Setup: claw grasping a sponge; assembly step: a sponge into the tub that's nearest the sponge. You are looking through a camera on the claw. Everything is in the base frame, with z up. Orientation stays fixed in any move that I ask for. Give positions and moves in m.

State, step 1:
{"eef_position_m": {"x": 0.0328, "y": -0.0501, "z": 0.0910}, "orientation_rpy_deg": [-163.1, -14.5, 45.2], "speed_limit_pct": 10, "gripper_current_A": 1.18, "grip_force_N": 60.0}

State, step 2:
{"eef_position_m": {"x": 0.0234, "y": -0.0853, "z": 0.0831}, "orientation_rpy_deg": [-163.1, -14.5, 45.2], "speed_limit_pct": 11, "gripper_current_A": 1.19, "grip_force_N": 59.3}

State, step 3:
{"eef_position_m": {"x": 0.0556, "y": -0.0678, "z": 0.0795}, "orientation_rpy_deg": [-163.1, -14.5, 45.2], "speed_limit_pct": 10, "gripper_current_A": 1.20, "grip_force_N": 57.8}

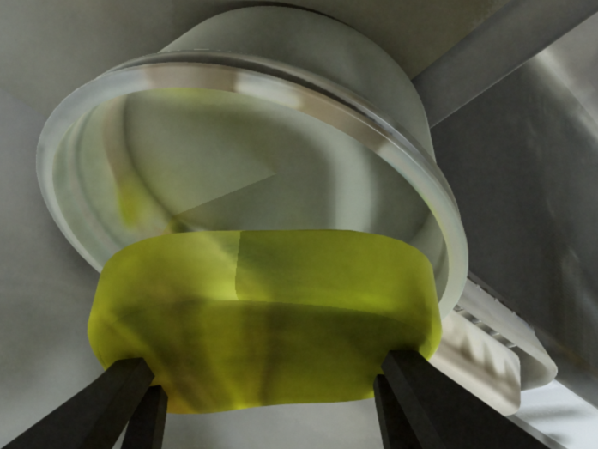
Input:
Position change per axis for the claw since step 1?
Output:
{"x": 0.0228, "y": -0.0177, "z": -0.0115}
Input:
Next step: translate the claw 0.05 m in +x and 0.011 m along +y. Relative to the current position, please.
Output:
{"x": 0.0500, "y": 0.0110, "z": 0.0000}
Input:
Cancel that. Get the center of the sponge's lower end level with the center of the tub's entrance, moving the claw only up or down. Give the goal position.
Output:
{"x": 0.0556, "y": -0.0678, "z": 0.0621}
